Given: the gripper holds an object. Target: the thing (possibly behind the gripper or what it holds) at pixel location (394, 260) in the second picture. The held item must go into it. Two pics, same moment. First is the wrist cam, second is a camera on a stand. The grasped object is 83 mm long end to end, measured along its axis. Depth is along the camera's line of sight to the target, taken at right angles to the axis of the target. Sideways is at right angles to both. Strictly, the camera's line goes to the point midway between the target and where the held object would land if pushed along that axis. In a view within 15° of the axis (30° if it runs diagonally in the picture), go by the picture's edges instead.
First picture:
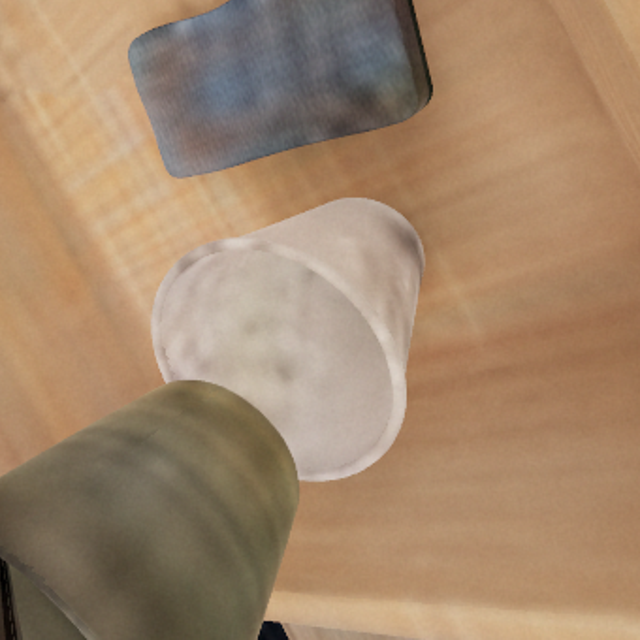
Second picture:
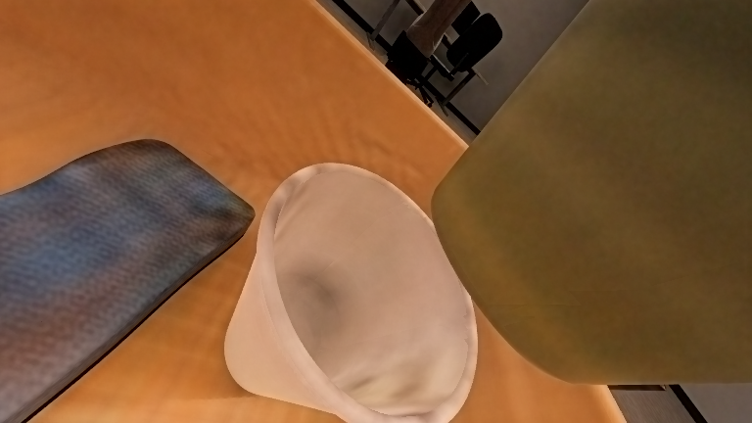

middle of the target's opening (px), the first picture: (259, 367)
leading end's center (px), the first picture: (216, 455)
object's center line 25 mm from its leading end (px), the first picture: (173, 507)
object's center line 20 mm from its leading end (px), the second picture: (575, 223)
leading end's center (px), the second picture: (497, 265)
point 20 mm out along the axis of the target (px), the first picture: (230, 400)
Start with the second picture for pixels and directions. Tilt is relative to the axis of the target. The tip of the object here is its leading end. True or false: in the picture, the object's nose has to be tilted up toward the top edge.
True
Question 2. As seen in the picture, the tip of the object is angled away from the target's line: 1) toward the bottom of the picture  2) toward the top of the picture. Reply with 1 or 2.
1
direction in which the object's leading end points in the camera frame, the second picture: [-0.60, 0.60, 0.53]
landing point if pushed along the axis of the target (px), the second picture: (423, 300)
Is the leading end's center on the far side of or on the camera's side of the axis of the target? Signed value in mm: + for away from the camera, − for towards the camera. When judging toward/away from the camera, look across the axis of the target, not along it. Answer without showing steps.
3.8
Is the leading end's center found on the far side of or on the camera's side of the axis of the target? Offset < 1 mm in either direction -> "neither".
far side
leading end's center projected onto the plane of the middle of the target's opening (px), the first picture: (257, 406)
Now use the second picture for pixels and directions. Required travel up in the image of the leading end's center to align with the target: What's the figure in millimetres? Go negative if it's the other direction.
15.7
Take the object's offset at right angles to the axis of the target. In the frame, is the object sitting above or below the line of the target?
Below
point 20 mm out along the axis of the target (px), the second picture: (439, 231)
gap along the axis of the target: 27.3 mm
